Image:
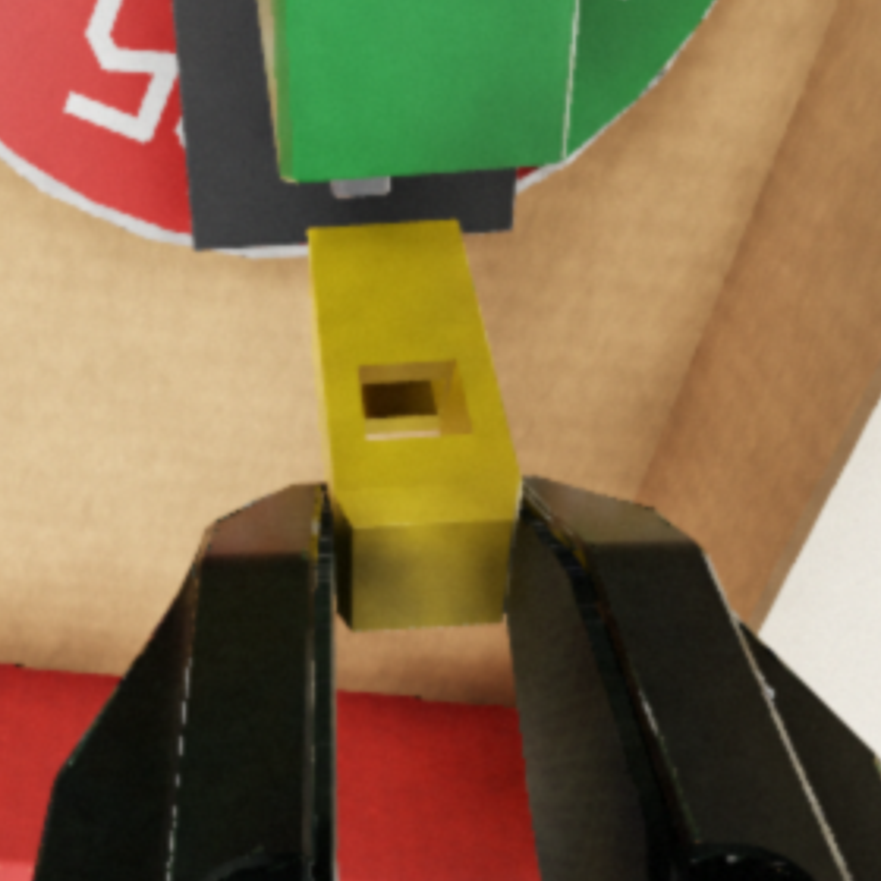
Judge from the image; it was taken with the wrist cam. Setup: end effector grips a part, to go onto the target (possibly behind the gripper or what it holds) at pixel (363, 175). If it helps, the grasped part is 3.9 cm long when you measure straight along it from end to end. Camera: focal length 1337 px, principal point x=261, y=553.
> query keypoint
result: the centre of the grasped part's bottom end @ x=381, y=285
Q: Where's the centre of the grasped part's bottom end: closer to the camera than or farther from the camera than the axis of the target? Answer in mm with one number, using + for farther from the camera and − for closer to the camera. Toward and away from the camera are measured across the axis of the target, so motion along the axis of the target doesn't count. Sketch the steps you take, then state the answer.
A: Leading end at x=381, y=285, target at x=363, y=175
Gap along the axis ≈ 25.4 mm
Pushed straight on, it lands at x=356, y=177
Its miss has a component of 0.6 px farther from the camera
Scale that way ≈ 8.46 px/mm
Offset = 0.6 / 8.46 = 0.1 mm
Answer: 0.1

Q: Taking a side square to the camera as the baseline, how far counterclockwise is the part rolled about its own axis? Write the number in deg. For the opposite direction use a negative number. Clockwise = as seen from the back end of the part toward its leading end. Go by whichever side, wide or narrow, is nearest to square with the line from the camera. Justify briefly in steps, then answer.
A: Across its leading end, its midline runs from x=309, y=289 to x=454, y=280
Square to the camera, that would run from x=310, y=298 to x=454, y=271
So it's rolled about 8° clockwise
Answer: -8

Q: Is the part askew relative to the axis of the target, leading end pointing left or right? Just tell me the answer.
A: Right

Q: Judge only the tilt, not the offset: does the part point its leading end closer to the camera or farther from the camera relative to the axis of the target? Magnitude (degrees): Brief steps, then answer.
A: If it were straight, the part would be seen about 29° from end-on
It's seen about 35° from end-on
Its back end leans 35 - 29 = 6° farther from the camera, so its leading end points closer to the camera
Answer: Closer, 6 degrees

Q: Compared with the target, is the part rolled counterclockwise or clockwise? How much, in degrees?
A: Counterclockwise, 1 degree
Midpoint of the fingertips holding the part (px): x=413, y=503
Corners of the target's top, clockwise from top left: x=336, y=151, x=389, y=148, x=388, y=197, x=337, y=201
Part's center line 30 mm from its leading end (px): x=416, y=499
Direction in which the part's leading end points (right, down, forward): [-0.03, -0.72, 0.70]
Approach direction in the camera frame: [-0.04, -0.63, 0.78]
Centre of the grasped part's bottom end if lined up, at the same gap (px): x=389, y=282
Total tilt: 7 degrees
